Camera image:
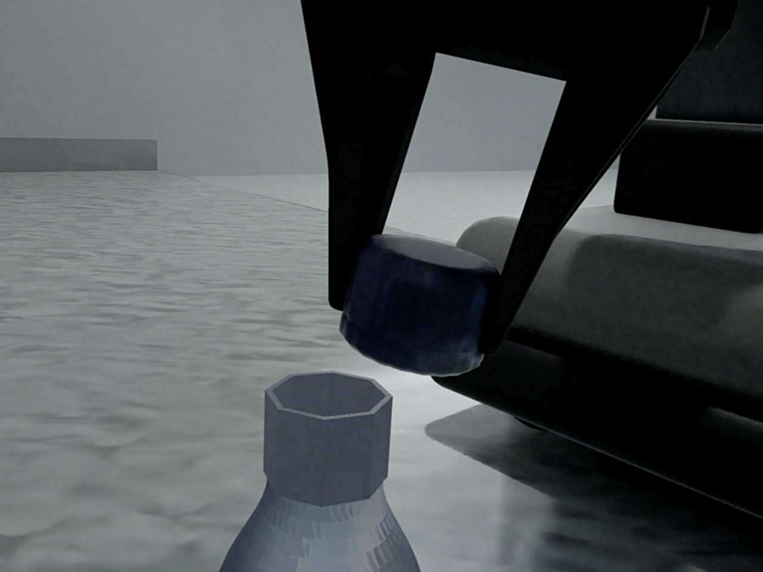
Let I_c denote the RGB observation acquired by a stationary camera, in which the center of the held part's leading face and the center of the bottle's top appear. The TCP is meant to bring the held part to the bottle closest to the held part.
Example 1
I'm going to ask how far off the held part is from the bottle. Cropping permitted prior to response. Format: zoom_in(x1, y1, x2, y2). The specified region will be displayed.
zoom_in(150, 142, 580, 572)
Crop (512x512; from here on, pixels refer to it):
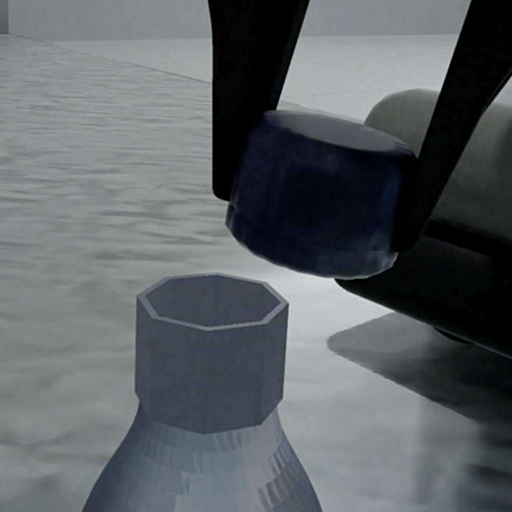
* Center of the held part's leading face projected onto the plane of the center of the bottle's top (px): x=304, y=293

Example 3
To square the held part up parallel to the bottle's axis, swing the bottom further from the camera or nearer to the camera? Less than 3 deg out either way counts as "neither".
neither

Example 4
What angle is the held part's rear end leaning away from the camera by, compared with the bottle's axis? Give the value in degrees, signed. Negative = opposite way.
-1.1

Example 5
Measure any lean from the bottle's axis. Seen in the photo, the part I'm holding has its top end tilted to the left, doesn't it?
No

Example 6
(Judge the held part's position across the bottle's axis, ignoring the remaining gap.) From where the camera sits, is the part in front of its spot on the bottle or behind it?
behind

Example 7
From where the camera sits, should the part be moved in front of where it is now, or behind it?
in front
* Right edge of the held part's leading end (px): x=389, y=264
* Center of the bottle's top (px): x=212, y=299
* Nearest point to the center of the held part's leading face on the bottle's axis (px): x=214, y=251
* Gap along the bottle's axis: 9.9 mm
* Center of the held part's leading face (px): x=307, y=246
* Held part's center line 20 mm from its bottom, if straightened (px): x=314, y=148
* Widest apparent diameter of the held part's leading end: 168 px
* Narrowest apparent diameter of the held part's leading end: 55 px
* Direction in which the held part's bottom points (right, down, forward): [-0.22, 0.94, 0.25]
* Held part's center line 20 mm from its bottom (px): x=331, y=151
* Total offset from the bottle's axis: 18.9 mm
